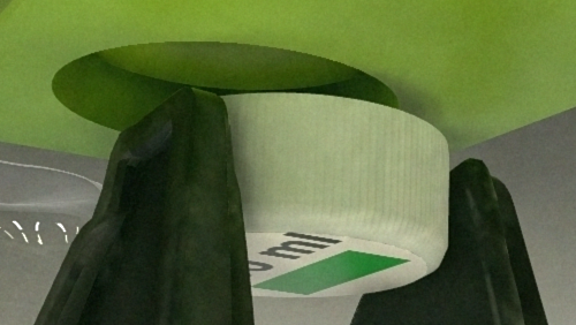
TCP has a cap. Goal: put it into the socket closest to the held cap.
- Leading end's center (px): (289, 150)
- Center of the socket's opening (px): (227, 102)
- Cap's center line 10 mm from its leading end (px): (286, 245)
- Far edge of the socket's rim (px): (228, 149)
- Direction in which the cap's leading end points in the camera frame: [0.01, -0.94, 0.33]
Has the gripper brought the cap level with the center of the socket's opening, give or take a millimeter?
No
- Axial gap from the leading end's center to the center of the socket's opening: 5 mm
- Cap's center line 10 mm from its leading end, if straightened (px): (284, 246)
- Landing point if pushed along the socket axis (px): (291, 106)
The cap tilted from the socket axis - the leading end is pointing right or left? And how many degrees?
1° left
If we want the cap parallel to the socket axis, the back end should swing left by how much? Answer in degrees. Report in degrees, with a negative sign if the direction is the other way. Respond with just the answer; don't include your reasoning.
1
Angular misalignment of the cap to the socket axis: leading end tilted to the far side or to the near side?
Far side
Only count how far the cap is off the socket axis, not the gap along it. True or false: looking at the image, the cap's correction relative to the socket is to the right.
False
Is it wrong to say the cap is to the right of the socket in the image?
No
